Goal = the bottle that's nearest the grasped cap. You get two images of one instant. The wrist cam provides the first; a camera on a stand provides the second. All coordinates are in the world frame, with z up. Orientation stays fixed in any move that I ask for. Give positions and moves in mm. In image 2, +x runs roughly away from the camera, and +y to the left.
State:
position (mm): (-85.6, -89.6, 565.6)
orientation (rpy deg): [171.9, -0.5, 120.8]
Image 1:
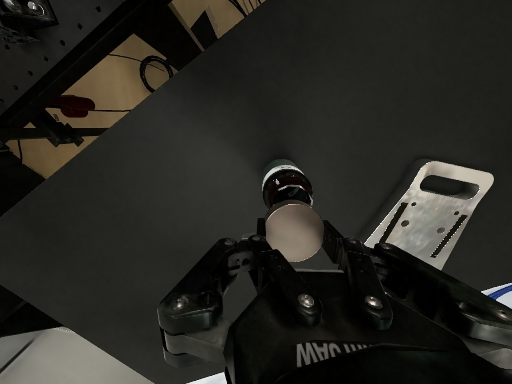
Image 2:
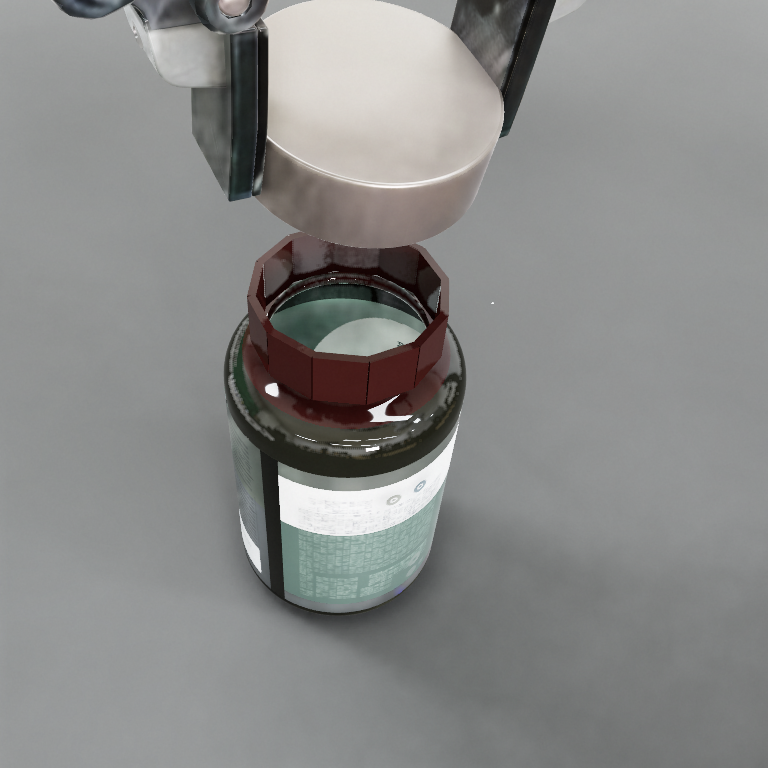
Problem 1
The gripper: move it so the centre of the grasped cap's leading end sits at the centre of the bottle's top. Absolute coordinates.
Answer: (-96.4, -89.5, 535.5)

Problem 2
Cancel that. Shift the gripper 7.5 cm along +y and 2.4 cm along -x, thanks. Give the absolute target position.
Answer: (-109.6, -14.6, 565.6)

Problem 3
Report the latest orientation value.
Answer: [171.9, -0.5, 120.8]
